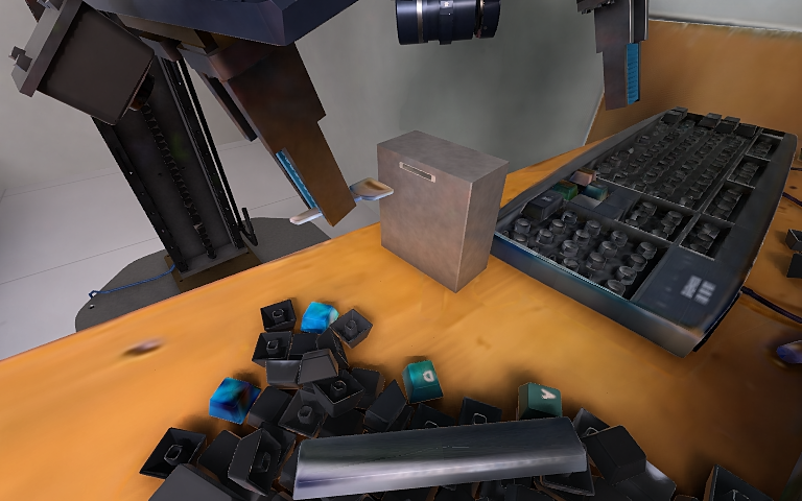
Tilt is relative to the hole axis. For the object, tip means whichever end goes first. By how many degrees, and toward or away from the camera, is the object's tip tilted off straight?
2 degrees, away from the camera.
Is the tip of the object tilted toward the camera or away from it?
away
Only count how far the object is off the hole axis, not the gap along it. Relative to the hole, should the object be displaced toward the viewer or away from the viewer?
Toward the viewer
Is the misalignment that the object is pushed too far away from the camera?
Yes
